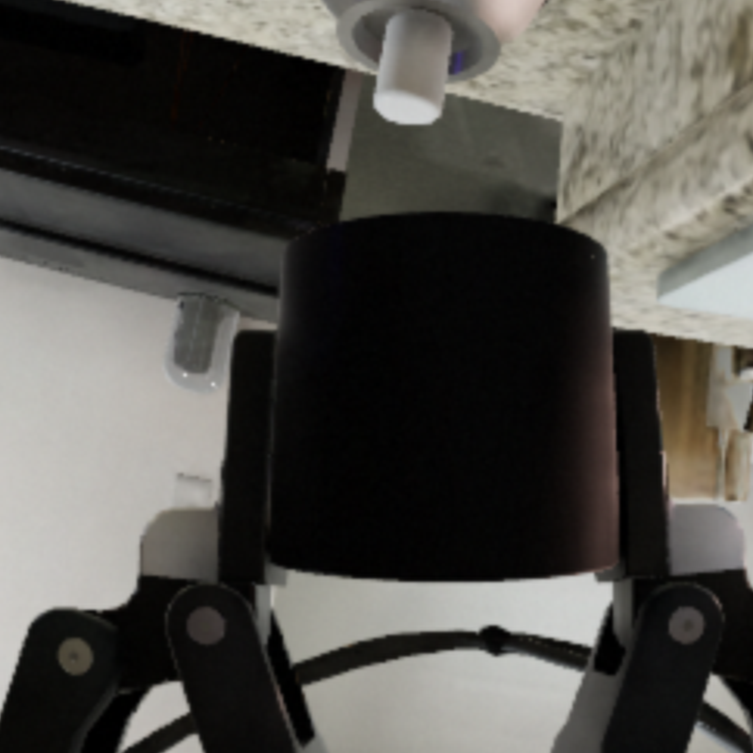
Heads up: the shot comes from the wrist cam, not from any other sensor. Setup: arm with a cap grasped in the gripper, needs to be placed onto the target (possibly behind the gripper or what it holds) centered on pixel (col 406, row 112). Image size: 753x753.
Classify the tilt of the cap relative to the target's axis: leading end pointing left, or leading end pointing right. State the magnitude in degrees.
6.5° left

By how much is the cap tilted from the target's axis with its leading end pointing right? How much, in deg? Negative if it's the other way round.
-6.5

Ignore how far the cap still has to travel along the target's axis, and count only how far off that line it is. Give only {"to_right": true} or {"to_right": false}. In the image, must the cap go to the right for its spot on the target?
{"to_right": false}

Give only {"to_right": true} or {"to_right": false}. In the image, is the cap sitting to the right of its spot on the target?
{"to_right": true}

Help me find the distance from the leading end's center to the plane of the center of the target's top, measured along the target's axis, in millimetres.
27

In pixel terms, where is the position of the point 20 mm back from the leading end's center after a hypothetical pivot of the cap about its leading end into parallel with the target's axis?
(428, 389)

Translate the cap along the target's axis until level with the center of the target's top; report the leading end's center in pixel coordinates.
(464, 114)

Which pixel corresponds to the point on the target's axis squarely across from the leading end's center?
(383, 260)
